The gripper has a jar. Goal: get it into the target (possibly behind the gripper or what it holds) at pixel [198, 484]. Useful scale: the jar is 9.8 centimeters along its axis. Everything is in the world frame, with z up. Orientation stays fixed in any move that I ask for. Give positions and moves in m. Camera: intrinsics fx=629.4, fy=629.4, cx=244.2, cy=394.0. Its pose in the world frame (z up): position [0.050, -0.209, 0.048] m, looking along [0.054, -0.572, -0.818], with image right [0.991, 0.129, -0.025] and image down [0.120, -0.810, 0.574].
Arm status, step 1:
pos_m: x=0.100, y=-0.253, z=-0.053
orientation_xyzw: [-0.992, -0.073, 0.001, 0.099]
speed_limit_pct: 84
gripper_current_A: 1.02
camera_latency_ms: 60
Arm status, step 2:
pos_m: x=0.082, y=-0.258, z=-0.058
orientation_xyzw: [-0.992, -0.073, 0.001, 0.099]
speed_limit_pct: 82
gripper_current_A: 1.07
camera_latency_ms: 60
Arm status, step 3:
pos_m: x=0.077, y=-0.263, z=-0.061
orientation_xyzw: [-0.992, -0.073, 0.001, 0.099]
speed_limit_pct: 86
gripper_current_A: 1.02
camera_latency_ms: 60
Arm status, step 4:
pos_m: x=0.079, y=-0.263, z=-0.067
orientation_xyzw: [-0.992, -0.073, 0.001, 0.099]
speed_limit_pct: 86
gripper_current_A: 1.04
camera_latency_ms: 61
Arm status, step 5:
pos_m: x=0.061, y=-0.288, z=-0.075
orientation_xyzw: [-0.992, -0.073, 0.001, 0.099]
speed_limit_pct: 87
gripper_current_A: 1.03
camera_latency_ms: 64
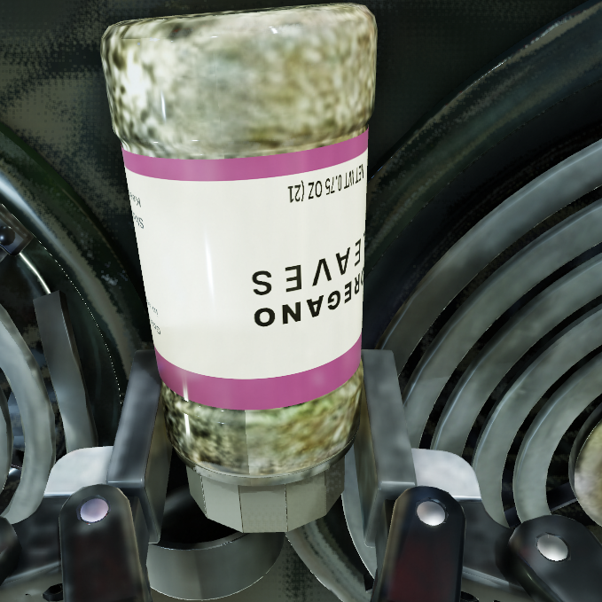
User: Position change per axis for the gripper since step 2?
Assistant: x=-0.021, y=-0.030, z=-0.017

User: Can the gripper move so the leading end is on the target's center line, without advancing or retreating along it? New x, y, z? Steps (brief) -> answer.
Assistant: Now at x=0.061, y=-0.288, z=-0.075
Move by x=-0.018, y=-0.004, z=-0.005
x: 0.061 - 0.018 = 0.043
y: -0.288 - 0.004 = -0.292
z: -0.075 - 0.005 = -0.080
=> x=0.043, y=-0.292, z=-0.080
